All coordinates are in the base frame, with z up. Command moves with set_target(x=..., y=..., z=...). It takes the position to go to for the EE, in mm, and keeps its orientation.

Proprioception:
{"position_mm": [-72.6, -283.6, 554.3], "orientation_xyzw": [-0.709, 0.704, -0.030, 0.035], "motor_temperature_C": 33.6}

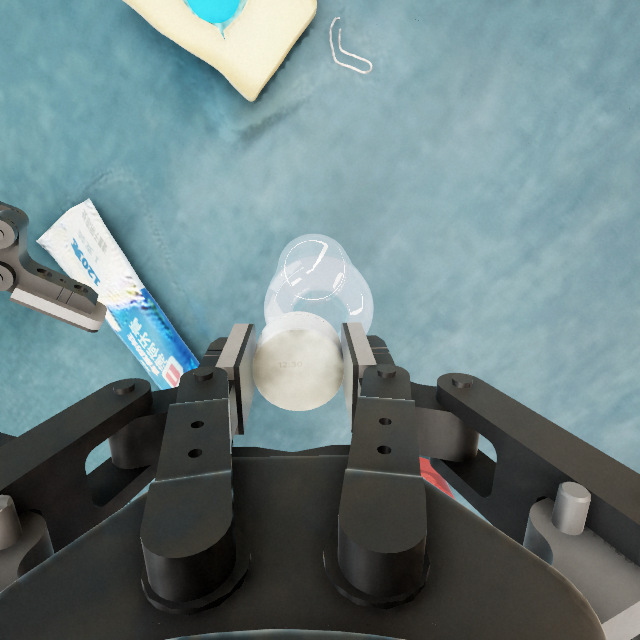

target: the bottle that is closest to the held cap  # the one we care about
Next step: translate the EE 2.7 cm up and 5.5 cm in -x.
set_target(x=-127.6, y=-283.6, z=581.3)
